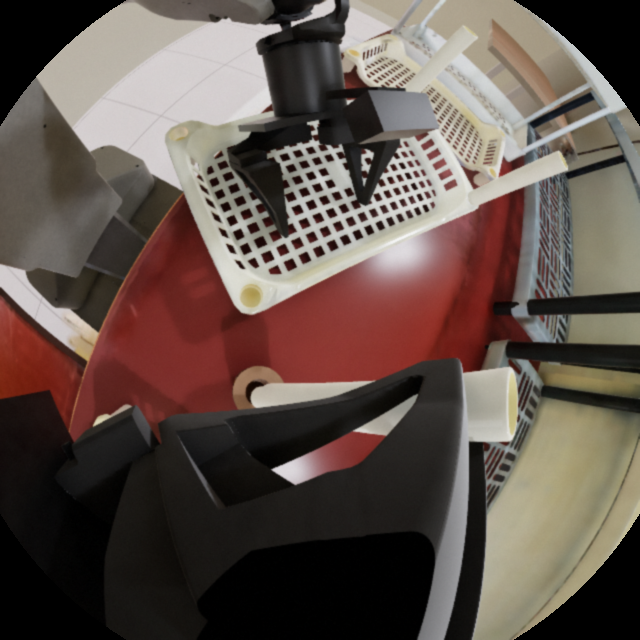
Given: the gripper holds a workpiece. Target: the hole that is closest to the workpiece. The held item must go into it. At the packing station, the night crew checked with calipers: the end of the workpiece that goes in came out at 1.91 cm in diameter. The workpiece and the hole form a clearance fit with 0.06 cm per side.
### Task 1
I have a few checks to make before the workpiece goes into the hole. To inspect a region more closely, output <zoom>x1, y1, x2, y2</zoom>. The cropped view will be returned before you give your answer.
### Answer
<zoom>210, 350, 310, 450</zoom>
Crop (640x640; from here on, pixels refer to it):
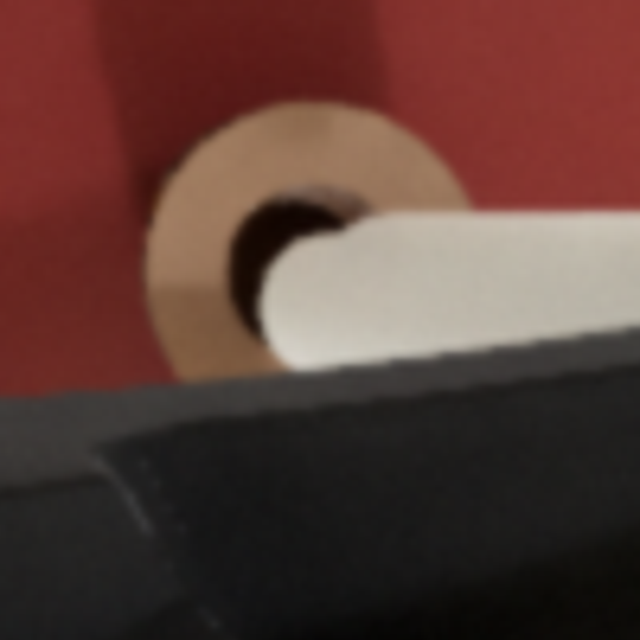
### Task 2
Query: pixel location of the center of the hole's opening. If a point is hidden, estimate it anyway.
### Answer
(316, 273)
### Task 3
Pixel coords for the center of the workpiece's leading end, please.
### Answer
(326, 306)
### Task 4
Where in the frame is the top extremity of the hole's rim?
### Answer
(319, 183)
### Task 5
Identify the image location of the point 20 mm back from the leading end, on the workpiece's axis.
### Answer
(421, 317)
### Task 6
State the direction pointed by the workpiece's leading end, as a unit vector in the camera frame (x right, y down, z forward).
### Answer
[-0.63, 0.20, 0.75]
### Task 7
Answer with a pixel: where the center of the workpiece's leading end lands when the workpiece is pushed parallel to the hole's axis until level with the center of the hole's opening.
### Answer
(310, 304)
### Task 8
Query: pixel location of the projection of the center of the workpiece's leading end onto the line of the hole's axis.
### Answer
(333, 271)
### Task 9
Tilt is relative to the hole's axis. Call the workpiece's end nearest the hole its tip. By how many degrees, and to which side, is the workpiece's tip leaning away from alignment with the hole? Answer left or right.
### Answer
20 degrees, left
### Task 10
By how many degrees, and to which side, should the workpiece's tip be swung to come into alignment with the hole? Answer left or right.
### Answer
20 degrees, right
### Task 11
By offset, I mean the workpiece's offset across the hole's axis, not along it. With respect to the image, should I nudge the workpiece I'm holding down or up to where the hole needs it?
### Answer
up
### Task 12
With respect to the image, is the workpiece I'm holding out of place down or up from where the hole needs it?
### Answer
down
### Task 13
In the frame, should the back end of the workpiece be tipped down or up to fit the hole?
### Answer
up
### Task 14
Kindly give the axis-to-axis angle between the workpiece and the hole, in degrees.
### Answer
20
